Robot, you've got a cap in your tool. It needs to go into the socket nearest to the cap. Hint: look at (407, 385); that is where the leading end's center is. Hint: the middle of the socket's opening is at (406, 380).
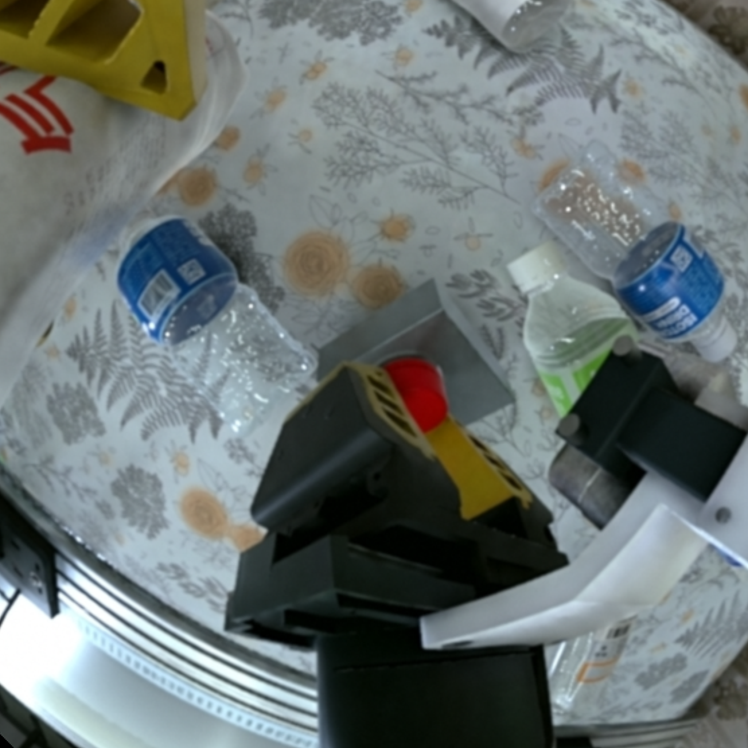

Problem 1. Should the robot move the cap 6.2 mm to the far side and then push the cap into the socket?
No. Tilt the cap's rear end 3.7 deg to the far side, pivoting on its leading end. Then make that move, and slide it straight in.

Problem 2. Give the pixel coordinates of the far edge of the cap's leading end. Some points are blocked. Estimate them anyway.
(410, 408)

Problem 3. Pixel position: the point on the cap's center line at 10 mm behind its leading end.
(409, 402)

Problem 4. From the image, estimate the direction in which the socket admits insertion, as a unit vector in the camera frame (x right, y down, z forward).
[-0.14, -0.67, 0.73]

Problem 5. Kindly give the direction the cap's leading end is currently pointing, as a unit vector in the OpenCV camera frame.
[-0.14, -0.62, 0.77]

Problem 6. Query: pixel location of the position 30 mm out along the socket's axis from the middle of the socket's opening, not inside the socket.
(414, 436)

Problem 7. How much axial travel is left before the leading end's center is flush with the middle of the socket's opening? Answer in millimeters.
8.5 mm

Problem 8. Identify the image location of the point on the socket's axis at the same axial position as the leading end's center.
(408, 394)

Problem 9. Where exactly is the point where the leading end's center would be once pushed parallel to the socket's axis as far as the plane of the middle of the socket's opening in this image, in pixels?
(404, 370)
